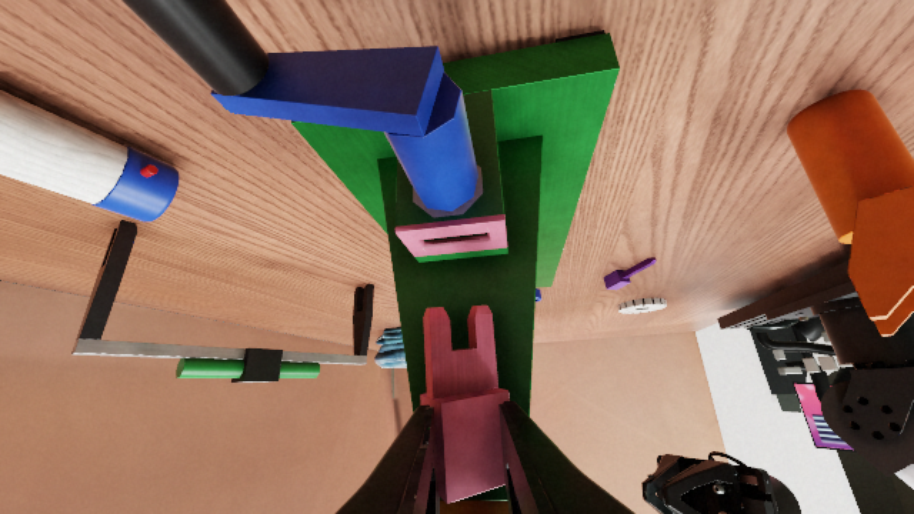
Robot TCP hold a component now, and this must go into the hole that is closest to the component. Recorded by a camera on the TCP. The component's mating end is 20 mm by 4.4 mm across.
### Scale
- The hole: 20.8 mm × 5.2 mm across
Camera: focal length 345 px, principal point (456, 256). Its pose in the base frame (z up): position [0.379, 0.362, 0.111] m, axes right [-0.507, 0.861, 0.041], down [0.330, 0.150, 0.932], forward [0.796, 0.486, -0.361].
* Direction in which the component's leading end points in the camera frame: [-0.07, -0.98, 0.19]
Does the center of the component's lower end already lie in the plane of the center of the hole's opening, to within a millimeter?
No
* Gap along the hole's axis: 21.1 mm
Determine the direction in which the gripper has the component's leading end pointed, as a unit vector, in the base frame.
[-0.14, -0.11, -0.98]
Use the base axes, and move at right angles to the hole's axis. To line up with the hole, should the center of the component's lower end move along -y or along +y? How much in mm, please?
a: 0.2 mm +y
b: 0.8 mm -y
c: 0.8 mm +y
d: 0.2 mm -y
c
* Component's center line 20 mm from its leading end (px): (463, 380)
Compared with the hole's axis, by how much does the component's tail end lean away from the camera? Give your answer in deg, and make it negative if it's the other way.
+10.1
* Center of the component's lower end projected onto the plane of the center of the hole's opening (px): (455, 238)
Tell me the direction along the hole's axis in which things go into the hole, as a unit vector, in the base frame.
[0.00, 0.00, -1.00]
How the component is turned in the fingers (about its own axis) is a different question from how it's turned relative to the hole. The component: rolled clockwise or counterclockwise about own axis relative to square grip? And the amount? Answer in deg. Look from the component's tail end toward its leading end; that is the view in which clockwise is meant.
27.8° clockwise
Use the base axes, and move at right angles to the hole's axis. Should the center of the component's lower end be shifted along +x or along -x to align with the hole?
+x
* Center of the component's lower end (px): (458, 306)
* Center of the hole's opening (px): (454, 240)
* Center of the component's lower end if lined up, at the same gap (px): (457, 307)
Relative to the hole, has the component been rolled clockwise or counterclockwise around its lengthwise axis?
Clockwise
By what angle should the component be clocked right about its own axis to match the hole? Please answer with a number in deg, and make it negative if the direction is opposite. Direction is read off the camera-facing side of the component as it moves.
-36.4
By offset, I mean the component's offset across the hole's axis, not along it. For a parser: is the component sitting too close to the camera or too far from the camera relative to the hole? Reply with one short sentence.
It is too close to the camera.
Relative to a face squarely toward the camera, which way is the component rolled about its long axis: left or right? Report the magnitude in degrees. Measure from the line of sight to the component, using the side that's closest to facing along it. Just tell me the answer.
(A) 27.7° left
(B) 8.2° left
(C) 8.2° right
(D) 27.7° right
D
